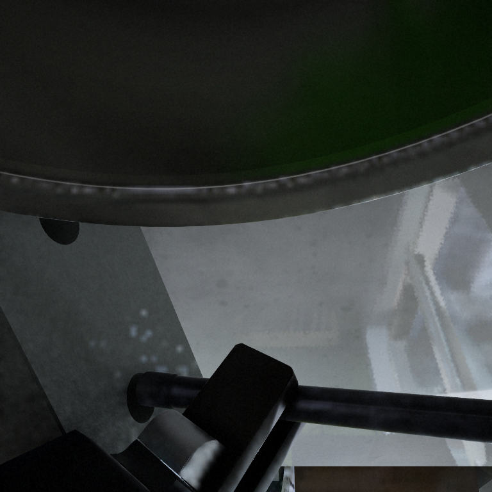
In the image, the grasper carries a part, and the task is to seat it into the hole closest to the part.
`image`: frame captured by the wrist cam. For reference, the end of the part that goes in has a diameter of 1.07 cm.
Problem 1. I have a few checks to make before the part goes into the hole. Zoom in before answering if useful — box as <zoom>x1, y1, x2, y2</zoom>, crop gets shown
<zoom>80, 300, 220, 440</zoom>
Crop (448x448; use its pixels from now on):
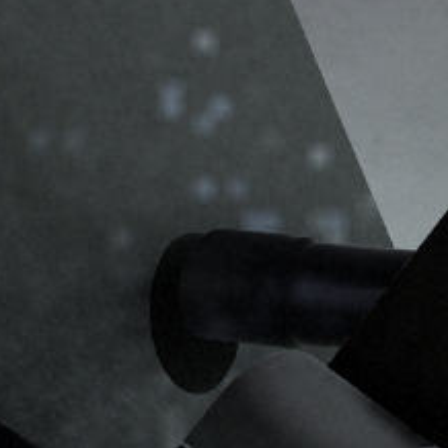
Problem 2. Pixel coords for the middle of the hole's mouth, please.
[197, 311]
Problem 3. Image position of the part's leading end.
[209, 282]
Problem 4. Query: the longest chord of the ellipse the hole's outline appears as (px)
162 px
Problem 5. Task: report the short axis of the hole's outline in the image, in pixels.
92 px
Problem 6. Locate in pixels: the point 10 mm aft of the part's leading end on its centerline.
[292, 290]
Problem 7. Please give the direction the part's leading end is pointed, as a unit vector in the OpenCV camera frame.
[-0.93, 0.04, 0.37]
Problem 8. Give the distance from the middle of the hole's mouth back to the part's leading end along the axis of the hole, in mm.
2.9 mm
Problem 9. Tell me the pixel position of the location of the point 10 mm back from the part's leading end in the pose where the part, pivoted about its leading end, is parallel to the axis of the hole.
[293, 266]
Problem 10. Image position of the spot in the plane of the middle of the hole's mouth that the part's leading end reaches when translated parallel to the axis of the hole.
[186, 286]
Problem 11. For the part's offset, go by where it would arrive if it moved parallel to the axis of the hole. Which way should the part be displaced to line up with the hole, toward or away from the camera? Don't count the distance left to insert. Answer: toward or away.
away
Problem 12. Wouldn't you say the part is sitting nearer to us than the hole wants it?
Yes
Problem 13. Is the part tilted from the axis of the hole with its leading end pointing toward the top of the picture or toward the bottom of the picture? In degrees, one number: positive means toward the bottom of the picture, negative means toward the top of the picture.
-13
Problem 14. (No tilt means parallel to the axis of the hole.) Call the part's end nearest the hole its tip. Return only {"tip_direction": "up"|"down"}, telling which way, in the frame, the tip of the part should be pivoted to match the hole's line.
{"tip_direction": "down"}
